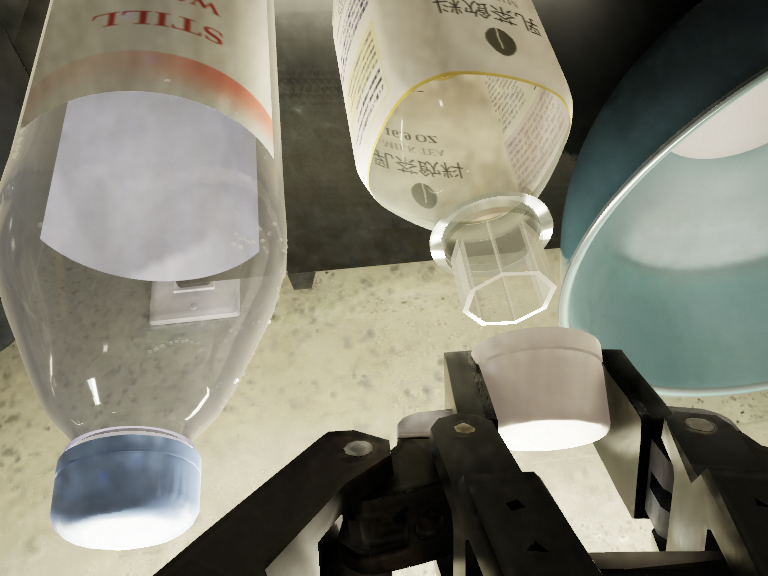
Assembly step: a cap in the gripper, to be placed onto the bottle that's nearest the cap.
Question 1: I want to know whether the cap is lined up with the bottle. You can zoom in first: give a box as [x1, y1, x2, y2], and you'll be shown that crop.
[430, 210, 690, 470]
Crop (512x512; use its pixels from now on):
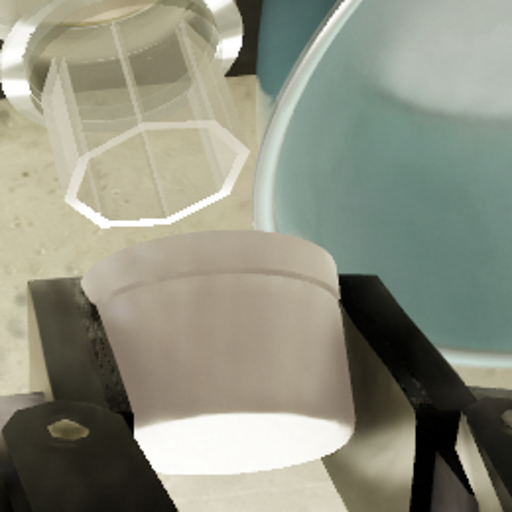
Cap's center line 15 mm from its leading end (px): (219, 403)
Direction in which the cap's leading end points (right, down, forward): [-0.01, -0.89, 0.45]
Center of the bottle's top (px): (156, 176)
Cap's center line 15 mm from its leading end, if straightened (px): (240, 394)
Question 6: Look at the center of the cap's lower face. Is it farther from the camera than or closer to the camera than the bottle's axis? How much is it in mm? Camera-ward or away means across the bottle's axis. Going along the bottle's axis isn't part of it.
Closer, 3.8 mm
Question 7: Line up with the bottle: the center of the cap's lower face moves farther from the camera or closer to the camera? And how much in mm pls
Farther, 3.8 mm
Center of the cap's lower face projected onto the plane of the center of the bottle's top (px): (169, 155)
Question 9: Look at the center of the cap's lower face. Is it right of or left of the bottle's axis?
Right
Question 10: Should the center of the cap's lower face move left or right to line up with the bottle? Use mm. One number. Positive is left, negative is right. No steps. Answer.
2.3
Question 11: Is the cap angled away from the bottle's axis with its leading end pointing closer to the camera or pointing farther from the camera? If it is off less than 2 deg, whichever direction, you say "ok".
Closer
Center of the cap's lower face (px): (205, 278)
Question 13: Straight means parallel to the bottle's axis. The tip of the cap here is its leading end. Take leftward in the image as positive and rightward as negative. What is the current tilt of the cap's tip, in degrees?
-9.5°
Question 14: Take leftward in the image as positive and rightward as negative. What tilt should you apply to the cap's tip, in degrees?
9.5°
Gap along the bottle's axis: 17.9 mm
